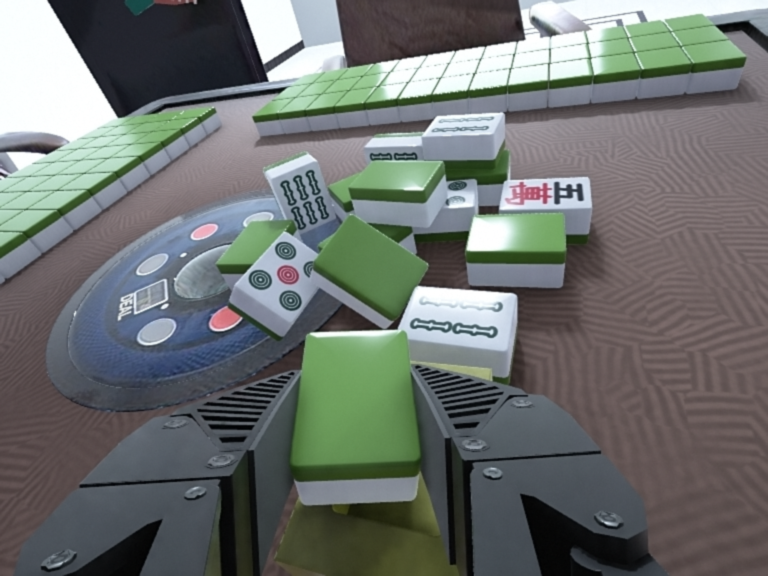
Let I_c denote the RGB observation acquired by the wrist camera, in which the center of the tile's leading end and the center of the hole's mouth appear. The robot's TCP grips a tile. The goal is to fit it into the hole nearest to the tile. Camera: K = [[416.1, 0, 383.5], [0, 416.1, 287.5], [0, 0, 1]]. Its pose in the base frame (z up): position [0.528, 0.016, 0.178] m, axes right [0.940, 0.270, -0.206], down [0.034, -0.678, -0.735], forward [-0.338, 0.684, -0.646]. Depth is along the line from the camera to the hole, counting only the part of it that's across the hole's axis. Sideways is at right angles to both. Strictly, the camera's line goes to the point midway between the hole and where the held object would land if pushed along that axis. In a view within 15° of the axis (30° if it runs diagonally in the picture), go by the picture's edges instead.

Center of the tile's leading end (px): (359, 430)
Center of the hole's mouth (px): (403, 446)
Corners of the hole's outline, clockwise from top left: (374, 380), (465, 391), (442, 537), (330, 510)
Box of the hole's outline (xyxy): [330, 380, 465, 537]
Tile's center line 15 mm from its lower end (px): (357, 406)
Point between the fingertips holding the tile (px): (357, 406)
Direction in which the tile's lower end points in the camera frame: [0.00, 0.76, 0.65]
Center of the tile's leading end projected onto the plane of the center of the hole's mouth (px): (363, 440)
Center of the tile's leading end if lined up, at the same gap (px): (399, 436)

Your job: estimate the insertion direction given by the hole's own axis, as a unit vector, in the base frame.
[0.00, 0.00, -1.00]

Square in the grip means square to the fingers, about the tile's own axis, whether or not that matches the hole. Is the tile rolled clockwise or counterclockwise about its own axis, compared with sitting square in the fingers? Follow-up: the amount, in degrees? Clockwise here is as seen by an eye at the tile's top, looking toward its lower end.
1 degree clockwise

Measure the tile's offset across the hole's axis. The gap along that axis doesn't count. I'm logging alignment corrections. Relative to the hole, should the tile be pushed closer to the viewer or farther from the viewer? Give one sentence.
It should be pushed closer to the viewer.

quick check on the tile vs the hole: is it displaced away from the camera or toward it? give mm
away from the camera, 9 mm

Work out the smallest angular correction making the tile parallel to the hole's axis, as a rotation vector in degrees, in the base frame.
[4, -11, 0]

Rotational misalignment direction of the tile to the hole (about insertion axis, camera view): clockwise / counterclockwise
counterclockwise

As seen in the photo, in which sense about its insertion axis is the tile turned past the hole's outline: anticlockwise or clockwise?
anticlockwise

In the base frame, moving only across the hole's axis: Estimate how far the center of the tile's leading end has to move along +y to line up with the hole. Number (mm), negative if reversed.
0

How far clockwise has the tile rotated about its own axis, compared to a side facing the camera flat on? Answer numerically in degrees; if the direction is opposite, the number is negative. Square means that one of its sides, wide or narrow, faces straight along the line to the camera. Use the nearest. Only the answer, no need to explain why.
4

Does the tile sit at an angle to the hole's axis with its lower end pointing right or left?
Left

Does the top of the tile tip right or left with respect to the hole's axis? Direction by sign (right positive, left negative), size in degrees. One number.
11
